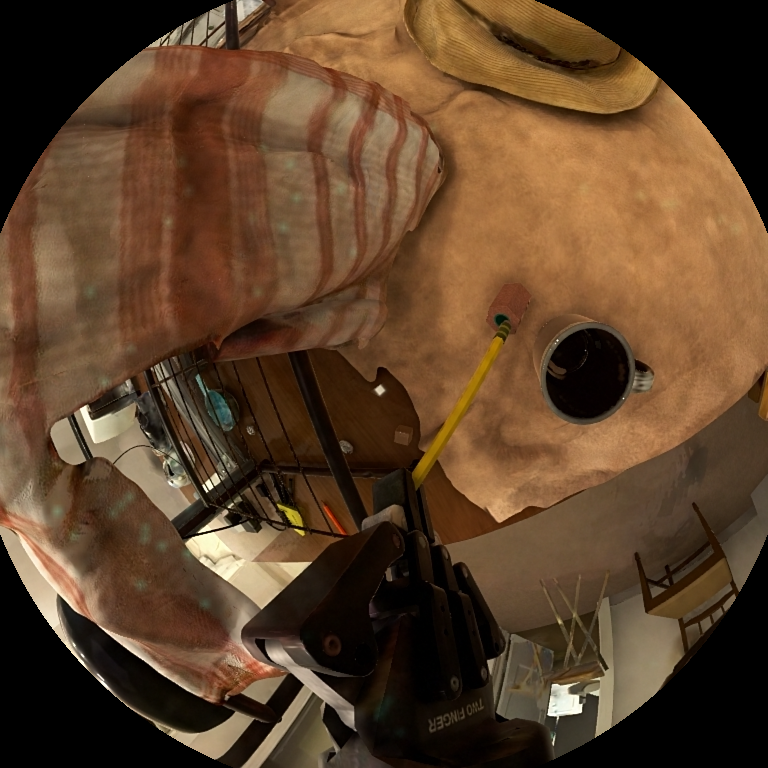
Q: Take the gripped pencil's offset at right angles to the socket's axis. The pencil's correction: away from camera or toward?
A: Away from the camera.
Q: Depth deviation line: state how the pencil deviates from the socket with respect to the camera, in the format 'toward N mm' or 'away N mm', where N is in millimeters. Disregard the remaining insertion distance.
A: toward 9.4 mm
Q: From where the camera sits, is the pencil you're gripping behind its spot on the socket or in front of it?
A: In front
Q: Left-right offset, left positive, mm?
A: -4.2 mm
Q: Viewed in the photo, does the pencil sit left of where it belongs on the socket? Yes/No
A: No
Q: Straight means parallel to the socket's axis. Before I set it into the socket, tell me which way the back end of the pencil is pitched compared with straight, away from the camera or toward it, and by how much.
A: Away from the camera by 8°
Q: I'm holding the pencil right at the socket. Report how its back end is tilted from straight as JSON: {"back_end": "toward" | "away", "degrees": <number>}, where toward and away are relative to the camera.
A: {"back_end": "away", "degrees": 8}
